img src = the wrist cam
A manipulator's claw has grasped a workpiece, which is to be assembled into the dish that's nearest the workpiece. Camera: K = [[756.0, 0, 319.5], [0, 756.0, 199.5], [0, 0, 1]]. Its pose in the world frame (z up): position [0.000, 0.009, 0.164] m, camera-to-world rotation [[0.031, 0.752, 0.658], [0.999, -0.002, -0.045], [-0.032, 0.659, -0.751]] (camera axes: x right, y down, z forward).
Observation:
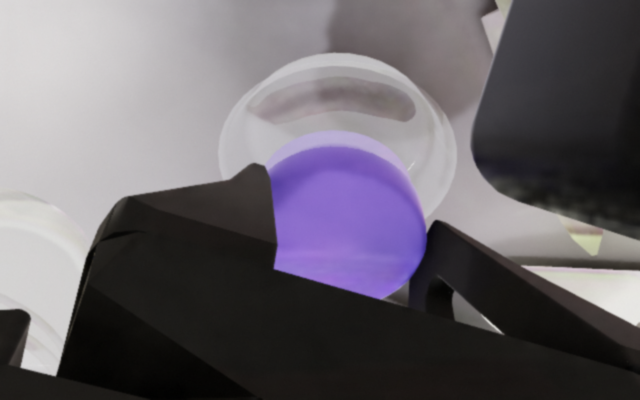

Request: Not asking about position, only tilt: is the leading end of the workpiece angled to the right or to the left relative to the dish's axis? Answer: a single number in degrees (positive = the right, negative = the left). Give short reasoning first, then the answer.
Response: Leading end at (334, 197)
10 mm back along its center line: (334, 222)
If it were straight, that would be at (333, 226)
The difference has a component of 0.7 px to the right
At about 4.36 px/mm, that's 0.7 / 4.36 = 0.2 mm
Its back end leans asin(0.2 / 10) = 1° that way, so its leading end points to the left
Answer: -1
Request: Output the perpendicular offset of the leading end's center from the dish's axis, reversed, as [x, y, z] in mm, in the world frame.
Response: [-0.1, 0.4, 0.0]
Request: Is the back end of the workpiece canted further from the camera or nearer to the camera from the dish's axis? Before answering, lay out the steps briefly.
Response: If it were straight, the workpiece would be seen about 41° from end-on
It's seen about 34° from end-on
Its back end leans 41 - 34 = 7° nearer to the camera, so its leading end points further from the camera
Answer: nearer
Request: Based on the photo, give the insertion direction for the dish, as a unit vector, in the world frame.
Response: [0.00, 0.00, -1.00]
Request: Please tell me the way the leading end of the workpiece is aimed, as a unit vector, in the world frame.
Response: [0.12, -0.02, -0.99]
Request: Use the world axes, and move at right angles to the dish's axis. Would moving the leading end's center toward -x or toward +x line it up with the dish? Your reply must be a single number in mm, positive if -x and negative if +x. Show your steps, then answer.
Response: Move to the right ≈ 0.4 mm, along [0.04, 1.00, 0.00]
Move further from the camera ≈ -0.1 mm, along [1.00, -0.04, 0.00]
x: 0.4 × 0.04 + -0.1 × 1.0 = -0.1 mm
Answer: +0.1
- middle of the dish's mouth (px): (336, 163)
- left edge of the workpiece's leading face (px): (256, 196)
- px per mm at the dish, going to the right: 4.0
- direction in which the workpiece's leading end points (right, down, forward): [0.01, -0.57, 0.82]
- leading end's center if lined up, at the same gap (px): (336, 197)
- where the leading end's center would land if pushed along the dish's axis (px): (335, 163)
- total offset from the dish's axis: 0.4 mm
